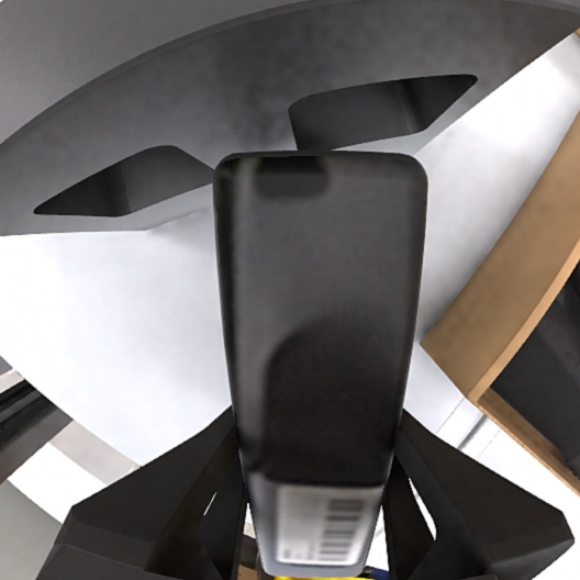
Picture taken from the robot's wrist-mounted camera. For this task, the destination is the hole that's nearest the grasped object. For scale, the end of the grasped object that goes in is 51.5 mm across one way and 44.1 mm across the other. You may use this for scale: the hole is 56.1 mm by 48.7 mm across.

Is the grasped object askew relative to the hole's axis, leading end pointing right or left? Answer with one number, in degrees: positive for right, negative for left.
15
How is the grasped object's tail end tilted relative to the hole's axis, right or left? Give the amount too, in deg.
15 deg left
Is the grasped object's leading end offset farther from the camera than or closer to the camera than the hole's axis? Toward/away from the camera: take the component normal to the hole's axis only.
closer
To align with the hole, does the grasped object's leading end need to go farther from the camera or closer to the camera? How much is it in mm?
15.1 mm farther
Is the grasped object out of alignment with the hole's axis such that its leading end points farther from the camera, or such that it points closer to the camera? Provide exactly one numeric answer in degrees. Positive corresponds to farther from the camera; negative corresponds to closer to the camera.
-7
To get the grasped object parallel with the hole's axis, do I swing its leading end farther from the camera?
yes
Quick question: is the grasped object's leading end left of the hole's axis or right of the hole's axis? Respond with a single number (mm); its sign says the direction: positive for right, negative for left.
-17.6
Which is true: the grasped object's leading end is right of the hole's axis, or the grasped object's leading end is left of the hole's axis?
left
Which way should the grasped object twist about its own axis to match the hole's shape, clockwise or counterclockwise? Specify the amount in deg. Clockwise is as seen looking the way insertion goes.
1 deg clockwise
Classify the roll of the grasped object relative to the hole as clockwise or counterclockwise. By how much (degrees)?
1 deg counterclockwise
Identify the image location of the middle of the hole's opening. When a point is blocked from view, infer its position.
(374,119)
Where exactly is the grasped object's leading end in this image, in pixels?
(318,158)
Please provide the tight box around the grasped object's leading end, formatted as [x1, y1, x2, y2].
[213, 153, 425, 165]
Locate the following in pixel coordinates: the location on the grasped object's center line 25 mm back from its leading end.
(319,252)
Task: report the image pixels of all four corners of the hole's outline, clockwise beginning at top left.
(285,100), (486,73), (422,133), (299,157)
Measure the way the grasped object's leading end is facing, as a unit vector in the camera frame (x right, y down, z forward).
[-0.01, -0.93, -0.36]
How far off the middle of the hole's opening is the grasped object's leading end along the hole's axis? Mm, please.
11.0 mm
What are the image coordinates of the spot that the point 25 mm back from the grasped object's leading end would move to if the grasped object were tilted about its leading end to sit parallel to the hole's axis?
(342,251)
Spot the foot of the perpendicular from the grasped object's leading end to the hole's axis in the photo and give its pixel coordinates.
(384,153)
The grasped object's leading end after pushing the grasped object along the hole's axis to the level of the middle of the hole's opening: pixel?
(307,119)
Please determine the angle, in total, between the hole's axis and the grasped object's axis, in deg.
16
